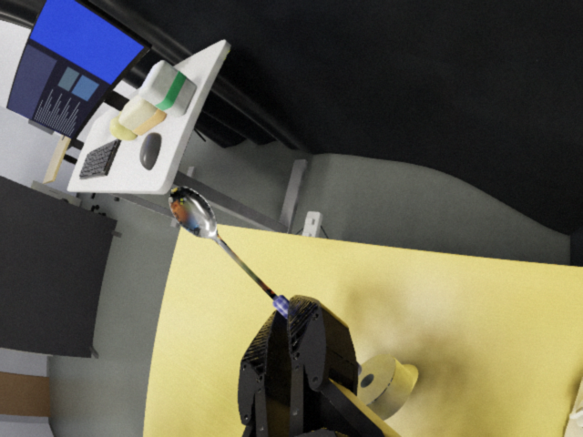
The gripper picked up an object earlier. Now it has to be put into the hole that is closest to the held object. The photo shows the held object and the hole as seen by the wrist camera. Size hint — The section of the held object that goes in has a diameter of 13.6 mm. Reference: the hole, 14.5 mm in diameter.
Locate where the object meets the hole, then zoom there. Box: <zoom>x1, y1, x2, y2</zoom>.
<zoom>310, 320, 410, 420</zoom>
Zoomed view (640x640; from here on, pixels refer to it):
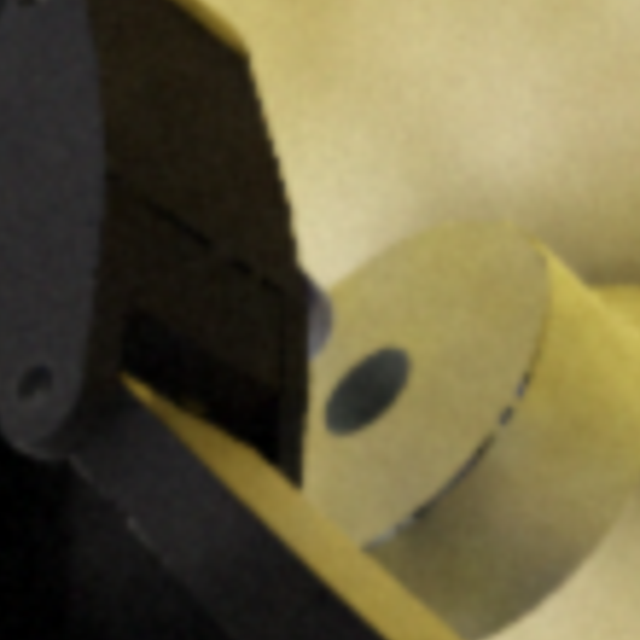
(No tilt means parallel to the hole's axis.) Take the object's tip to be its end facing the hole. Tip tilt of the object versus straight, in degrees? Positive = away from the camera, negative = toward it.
+8°
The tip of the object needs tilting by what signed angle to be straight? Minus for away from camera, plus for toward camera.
+8°
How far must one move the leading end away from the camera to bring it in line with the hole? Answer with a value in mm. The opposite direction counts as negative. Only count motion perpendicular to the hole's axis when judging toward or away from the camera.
-6.0
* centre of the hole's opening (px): (366,390)
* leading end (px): (310,345)
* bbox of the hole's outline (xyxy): [323, 346, 410, 435]
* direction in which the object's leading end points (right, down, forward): [0.68, 0.73, 0.09]
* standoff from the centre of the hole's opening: 7.9 mm
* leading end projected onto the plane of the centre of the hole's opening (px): (348,377)
